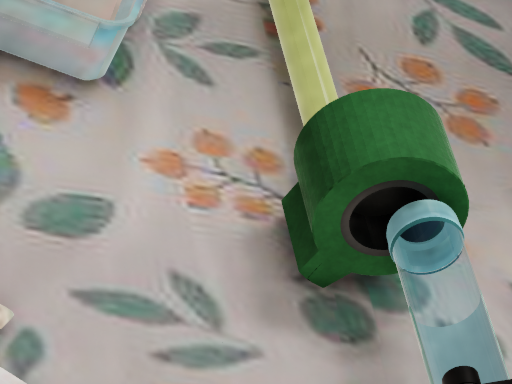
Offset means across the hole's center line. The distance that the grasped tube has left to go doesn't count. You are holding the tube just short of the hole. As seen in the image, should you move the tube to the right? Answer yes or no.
No
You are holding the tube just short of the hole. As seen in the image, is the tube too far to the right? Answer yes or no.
Yes
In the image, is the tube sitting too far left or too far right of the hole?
Right
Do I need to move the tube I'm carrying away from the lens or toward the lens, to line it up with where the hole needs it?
I need to move it toward the lens.
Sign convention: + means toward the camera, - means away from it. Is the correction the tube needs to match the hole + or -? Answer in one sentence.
The correction is +.
